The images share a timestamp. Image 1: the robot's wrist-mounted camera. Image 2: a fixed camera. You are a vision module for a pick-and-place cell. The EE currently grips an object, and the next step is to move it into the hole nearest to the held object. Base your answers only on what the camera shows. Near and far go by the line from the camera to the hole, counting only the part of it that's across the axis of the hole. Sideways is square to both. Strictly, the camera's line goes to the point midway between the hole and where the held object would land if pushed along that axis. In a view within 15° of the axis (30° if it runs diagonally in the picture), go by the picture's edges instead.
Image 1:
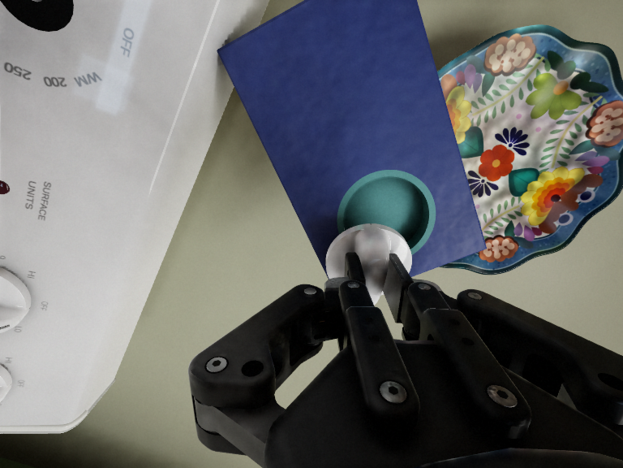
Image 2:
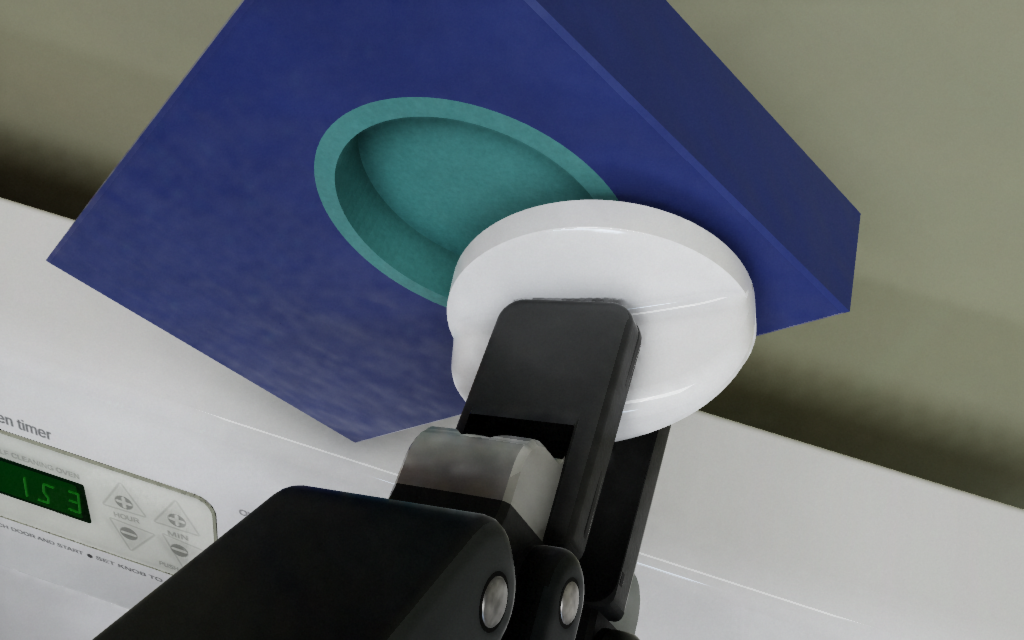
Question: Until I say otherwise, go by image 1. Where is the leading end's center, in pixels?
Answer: (367, 260)

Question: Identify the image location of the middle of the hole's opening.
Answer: (386, 219)

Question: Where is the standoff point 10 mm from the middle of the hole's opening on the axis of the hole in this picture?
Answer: (389, 224)

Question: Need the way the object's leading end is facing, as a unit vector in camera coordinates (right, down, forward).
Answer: [0.01, -0.50, 0.87]

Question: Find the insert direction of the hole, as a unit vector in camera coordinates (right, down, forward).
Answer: [0.02, -0.33, 0.94]

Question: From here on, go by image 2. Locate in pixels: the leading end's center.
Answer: (599, 307)

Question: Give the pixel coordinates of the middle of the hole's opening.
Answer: (471, 228)

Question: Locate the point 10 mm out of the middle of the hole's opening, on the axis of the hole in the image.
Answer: (453, 271)

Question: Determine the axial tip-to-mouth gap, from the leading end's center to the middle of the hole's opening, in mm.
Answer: 9.2

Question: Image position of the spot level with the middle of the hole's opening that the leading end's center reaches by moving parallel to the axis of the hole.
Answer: (612, 265)

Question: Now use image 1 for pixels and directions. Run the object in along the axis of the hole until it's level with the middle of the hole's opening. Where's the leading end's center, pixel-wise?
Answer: (365, 254)

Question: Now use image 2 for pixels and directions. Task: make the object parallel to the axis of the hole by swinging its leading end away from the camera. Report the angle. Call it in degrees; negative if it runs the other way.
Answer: -6

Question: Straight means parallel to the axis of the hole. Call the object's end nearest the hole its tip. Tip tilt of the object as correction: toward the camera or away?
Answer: As correction, the tip should be tilted 6° toward the camera.

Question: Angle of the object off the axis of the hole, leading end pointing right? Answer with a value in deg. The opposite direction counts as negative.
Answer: -8

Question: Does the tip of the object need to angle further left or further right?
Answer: Further right
